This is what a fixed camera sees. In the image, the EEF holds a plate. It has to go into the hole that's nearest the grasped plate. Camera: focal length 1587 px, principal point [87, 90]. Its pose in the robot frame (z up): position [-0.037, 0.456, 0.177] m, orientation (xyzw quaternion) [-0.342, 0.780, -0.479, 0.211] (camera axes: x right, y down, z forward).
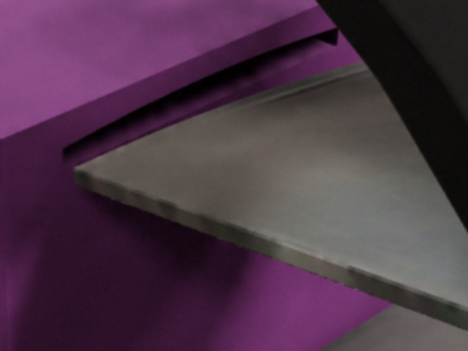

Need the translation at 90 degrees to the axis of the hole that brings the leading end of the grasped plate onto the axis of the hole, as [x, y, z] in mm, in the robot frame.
[0.0, -1.3, 1.1]

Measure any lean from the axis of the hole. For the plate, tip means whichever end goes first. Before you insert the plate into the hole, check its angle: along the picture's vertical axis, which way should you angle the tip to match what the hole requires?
Up

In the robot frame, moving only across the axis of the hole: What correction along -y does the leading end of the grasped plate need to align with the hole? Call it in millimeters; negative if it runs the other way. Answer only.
1.3

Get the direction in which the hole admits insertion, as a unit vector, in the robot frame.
[1.00, 0.00, 0.00]

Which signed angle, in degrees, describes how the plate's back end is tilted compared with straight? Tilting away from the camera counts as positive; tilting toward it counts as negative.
-15°

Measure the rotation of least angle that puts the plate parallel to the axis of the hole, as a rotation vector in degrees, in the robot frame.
[0, -14, 8]
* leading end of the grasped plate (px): [238, 113]
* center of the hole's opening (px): [210, 89]
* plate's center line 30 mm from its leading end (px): [375, 148]
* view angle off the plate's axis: 40 degrees
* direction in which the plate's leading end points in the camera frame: [-0.55, -0.15, 0.82]
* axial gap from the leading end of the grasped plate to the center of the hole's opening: 7.0 mm
